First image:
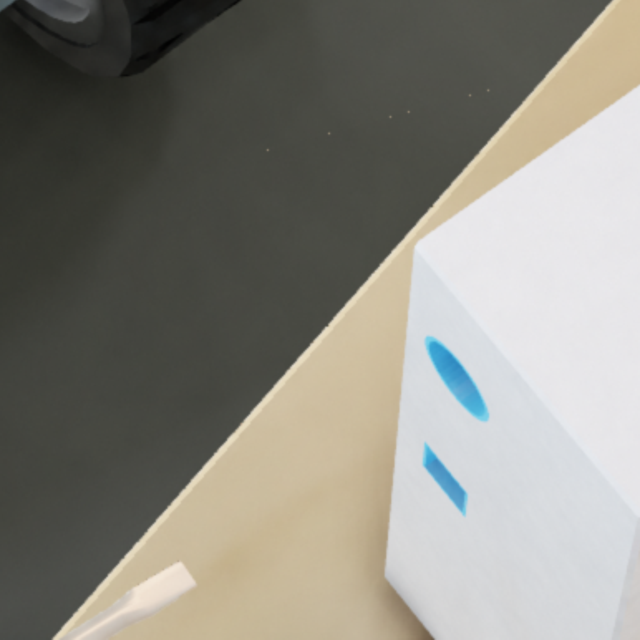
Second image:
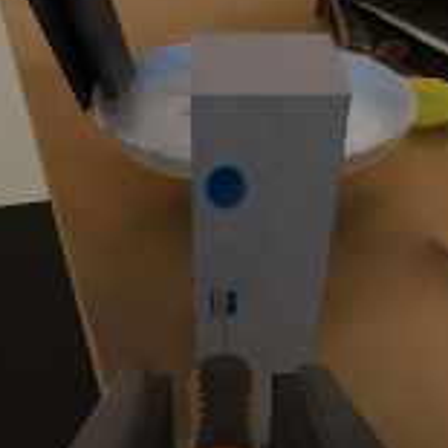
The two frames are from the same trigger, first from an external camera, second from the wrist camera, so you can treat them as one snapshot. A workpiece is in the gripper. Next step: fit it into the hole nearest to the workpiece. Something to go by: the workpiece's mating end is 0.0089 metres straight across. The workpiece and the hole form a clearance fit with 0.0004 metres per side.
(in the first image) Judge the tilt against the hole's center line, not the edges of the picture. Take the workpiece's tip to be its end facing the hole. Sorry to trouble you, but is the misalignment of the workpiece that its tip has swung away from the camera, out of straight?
Yes
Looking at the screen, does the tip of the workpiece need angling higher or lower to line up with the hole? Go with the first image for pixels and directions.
Higher
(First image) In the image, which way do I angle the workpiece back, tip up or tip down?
Tip up
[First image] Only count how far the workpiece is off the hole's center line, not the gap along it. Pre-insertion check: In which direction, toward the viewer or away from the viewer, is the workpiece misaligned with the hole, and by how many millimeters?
Away from the viewer, 8 mm
